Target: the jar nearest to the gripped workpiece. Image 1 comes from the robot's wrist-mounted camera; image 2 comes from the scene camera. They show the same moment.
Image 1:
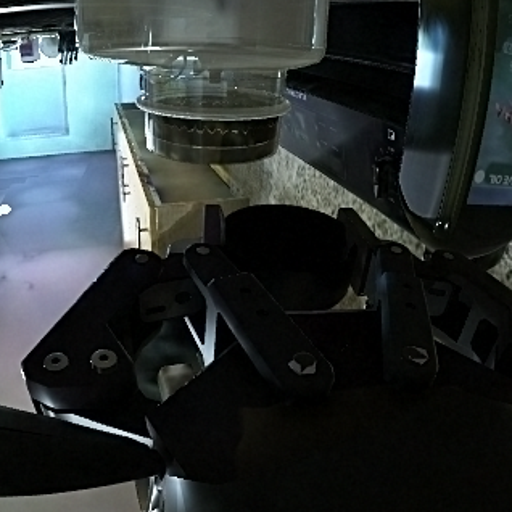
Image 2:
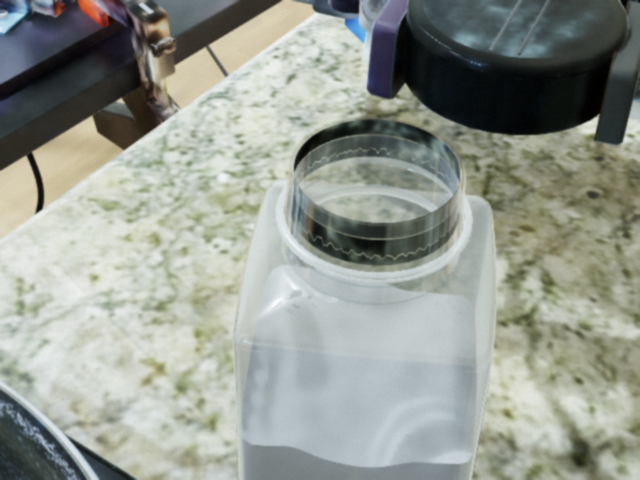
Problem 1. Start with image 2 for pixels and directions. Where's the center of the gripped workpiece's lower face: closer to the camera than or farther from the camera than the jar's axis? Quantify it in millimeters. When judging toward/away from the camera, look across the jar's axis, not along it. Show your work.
Image 2: leading end at (508, 74), jar at (377, 168)
Image 1: leading end at (289, 232), jar at (212, 143)
Let g be the gap along the axis, d the offset away from image 2's camera, and s the offset to the right in image 2
s ≈ 31.7 mm
In image 2 it looks 26.3 mm out along the axis: 0.79 g + 0.62 d - 0.04 s = 26.3
In image 1 it looks 32.5 mm out along the axis: 0.96 g + 0.27 d + 0.05 s = 32.5
Solving: g = 30.7 mm, d = 5.3 mm
Answer: 5.3 mm farther
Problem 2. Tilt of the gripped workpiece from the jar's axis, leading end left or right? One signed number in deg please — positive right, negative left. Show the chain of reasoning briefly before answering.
Leading end at (508, 74)
10 mm back along its center line: (512, 40)
If it were straight, that would be at (513, 41)
The difference has a component of 0.3 px left
At about 4.0 px/mm, that's 0.3 / 4.0 = 0.1 mm
Its tail end leans asin(0.1 / 10) = 1° that way, so its leading end points right
Answer: 1
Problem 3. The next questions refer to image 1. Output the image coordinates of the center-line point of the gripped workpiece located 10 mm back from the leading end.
(285, 255)
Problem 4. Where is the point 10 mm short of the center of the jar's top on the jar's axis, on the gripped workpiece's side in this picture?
(211, 169)
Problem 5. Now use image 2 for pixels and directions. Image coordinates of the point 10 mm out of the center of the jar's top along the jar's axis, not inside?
(379, 139)
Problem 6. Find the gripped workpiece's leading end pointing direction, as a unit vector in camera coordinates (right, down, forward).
[-0.01, 0.76, 0.65]
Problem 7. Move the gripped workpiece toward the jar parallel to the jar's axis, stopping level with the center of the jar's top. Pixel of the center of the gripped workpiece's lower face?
(493, 168)
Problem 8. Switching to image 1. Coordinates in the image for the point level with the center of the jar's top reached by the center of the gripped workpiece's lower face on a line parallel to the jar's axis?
(298, 155)
